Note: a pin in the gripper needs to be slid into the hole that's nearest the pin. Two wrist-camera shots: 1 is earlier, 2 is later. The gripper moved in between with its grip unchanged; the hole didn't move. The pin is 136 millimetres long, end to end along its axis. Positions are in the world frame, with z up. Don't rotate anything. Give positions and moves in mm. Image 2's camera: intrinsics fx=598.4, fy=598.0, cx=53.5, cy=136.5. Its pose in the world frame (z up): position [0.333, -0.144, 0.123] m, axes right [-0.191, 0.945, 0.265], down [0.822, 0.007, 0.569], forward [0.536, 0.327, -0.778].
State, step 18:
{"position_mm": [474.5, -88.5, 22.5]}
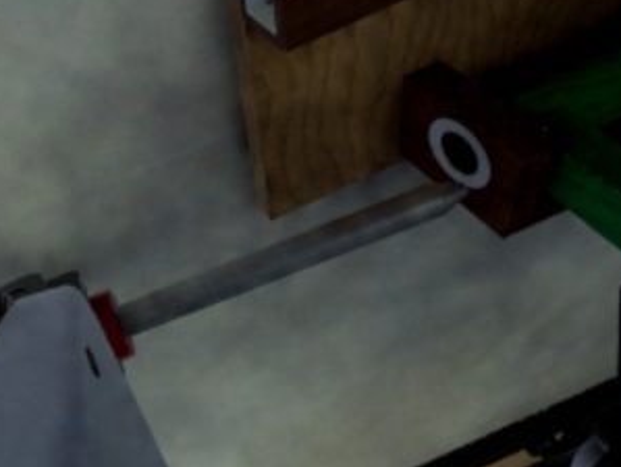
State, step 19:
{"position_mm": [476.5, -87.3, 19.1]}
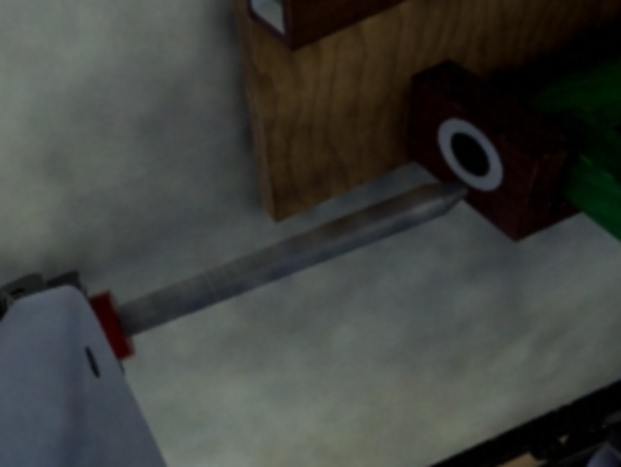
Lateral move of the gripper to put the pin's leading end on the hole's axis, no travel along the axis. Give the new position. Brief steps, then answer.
Now at [476.5, -87.3, 19.1]
Move by [-1.5, -0.8, -7.4]
x: 476.5 - 1.5 = 475.0
y: -87.3 - 0.8 = -88.1
z: 19.1 - 7.4 = 11.7
Answer: [475.0, -88.1, 11.7]
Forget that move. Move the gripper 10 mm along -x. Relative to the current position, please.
[-10.0, 0.0, 0.0]
